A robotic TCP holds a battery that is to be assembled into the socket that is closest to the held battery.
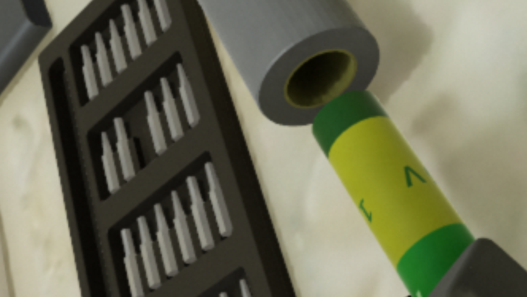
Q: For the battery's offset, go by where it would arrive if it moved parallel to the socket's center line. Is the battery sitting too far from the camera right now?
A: No
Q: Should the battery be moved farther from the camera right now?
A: Yes
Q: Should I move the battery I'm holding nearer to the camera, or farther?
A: I should move it farther.
